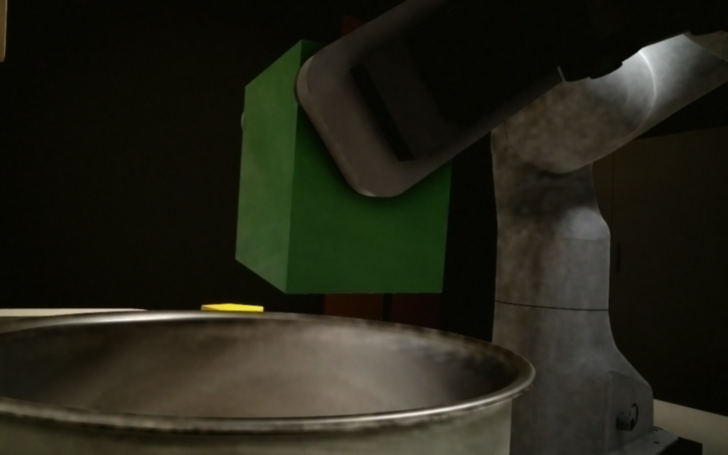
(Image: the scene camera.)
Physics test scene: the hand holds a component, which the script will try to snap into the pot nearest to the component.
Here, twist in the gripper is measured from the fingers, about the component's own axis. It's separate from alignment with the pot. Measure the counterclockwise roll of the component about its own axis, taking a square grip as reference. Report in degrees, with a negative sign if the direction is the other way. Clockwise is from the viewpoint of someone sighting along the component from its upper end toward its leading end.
1.7

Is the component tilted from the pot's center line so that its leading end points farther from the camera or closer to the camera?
Farther

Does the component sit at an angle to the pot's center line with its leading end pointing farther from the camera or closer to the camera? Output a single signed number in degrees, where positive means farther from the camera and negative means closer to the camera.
6.4

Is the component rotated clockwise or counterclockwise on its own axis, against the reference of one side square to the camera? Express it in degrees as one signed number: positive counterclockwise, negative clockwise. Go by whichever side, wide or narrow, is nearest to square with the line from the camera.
20.4

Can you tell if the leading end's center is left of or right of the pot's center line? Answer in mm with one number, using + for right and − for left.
13.4

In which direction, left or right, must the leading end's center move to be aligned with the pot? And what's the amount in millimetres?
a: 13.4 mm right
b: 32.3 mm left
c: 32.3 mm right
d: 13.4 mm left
d

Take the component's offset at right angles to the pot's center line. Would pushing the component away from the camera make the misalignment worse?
No
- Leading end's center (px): [325, 273]
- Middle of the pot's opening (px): [254, 339]
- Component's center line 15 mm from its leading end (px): [331, 193]
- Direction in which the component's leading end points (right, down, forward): [-0.07, 1.00, 0.05]
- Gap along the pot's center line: 16.4 mm
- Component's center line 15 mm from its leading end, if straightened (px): [330, 193]
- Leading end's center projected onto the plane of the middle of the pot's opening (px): [320, 363]
